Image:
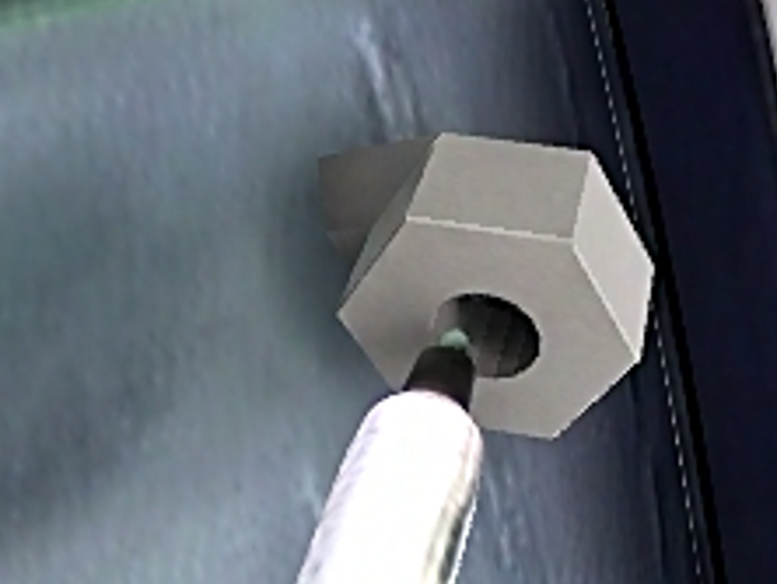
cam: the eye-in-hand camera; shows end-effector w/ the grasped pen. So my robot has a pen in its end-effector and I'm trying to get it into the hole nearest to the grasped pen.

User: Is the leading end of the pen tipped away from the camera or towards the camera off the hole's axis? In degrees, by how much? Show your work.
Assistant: Leading end at [457, 334]
30 mm back along its center line: [401, 506]
If it were straight, that would be at [399, 506]
The difference has a component of 0.2 px towards the camera
At about 5.17 px/mm, that's 0.2 / 5.17 = 0.0 mm
Its tail end leans asin(0.0 / 30) = 0° that way
Answer: 0°
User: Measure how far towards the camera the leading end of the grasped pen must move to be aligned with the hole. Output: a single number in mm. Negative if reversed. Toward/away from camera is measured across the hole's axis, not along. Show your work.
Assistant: Leading end at [457, 334], hole at [484, 337]
Gap along the axis ≈ 0.1 mm
Pushed straight in, it lands at [457, 333]
Its miss has a component of 4.3 px away from the camera
Scale that way ≈ 5.41 px/mm
Offset = 4.3 / 5.41 = 0.8 mm
Answer: 0.8
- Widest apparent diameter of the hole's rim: 113 px
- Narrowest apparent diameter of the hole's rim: 81 px
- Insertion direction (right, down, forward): [0.27, -0.66, 0.70]
